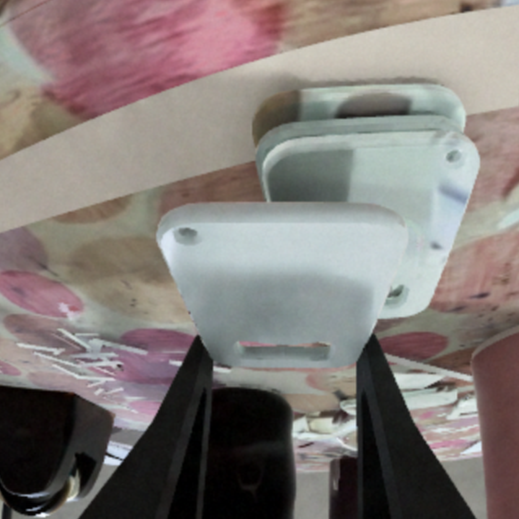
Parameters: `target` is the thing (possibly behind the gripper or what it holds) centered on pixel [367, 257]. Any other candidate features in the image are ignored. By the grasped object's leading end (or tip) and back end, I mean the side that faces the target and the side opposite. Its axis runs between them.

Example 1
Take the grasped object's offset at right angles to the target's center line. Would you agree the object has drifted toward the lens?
Yes

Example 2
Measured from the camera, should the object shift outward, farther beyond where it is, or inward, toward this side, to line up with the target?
Outward

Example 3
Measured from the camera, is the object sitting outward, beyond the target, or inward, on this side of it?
Inward

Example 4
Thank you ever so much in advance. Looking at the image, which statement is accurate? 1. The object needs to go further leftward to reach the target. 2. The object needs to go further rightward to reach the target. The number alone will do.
2

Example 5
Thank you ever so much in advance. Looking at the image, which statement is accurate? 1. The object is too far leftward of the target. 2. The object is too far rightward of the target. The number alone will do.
1

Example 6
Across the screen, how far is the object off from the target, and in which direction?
22 mm to the left

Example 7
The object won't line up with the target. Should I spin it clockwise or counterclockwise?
Spin it 5° counterclockwise.

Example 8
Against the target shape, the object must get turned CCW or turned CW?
CCW
